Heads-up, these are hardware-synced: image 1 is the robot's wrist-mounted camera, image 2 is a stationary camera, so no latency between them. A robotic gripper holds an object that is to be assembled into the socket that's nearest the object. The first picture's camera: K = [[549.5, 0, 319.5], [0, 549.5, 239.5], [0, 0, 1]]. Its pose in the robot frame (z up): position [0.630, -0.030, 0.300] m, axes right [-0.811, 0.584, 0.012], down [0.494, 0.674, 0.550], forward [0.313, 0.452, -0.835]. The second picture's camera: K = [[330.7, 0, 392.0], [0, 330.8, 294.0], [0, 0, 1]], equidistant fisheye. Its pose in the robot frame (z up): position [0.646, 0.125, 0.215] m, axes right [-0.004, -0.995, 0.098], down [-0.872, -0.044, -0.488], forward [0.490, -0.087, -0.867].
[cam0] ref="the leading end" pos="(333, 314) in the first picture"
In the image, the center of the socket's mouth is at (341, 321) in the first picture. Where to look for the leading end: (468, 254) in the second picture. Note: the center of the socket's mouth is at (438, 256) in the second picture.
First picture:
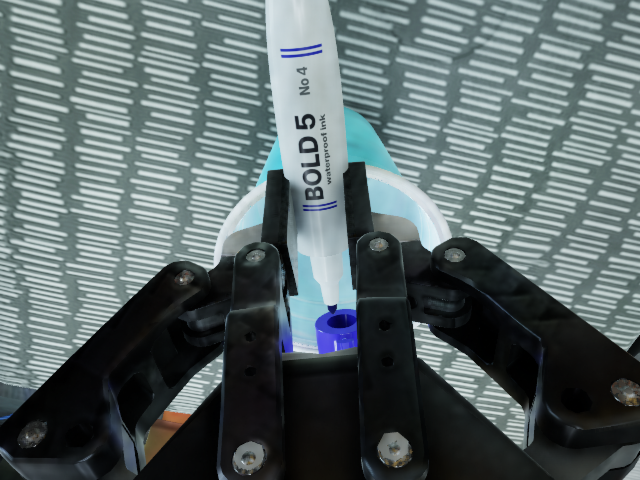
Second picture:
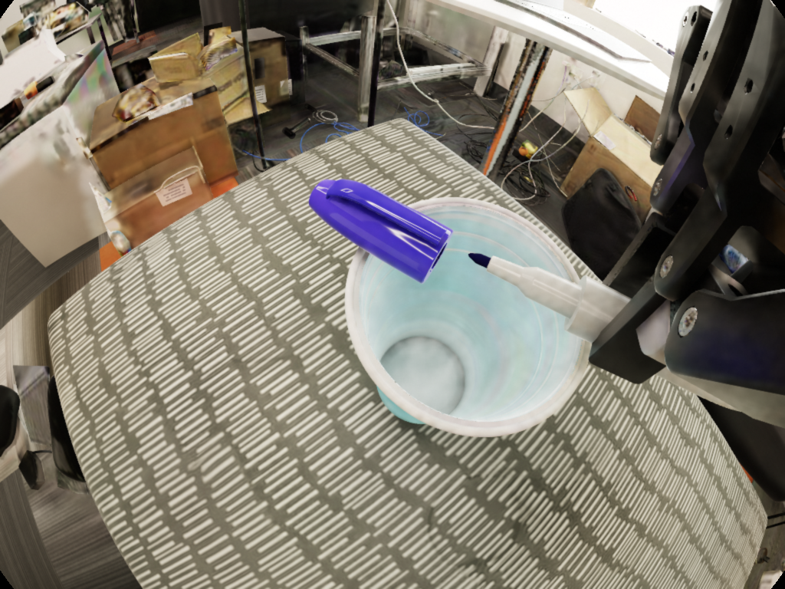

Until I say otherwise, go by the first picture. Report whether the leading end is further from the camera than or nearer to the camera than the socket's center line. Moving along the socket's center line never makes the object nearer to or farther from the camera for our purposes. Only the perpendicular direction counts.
nearer
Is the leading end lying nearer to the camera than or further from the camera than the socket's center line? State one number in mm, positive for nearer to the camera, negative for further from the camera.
5
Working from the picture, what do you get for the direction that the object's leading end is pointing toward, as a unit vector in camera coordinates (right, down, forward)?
[0.10, 0.74, 0.66]
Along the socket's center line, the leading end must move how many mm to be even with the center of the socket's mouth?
8 mm
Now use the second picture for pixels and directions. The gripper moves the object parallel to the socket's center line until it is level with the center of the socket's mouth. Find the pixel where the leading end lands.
(445, 241)
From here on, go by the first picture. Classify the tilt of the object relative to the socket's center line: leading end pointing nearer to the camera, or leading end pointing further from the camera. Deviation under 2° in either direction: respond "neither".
further
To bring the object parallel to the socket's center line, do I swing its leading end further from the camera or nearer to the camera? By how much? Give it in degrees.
nearer, 10°
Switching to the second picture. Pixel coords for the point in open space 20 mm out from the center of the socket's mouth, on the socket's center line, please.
(490, 286)
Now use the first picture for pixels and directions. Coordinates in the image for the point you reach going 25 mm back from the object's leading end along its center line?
(327, 269)
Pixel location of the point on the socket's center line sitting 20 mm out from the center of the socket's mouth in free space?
(337, 282)
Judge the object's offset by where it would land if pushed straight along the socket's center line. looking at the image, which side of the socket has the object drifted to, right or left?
left
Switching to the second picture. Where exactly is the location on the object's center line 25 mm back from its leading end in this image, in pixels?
(538, 284)
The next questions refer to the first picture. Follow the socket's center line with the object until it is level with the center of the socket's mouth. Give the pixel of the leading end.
(334, 330)
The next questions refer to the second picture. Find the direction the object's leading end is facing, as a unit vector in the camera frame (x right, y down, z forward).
[-0.87, -0.40, 0.29]
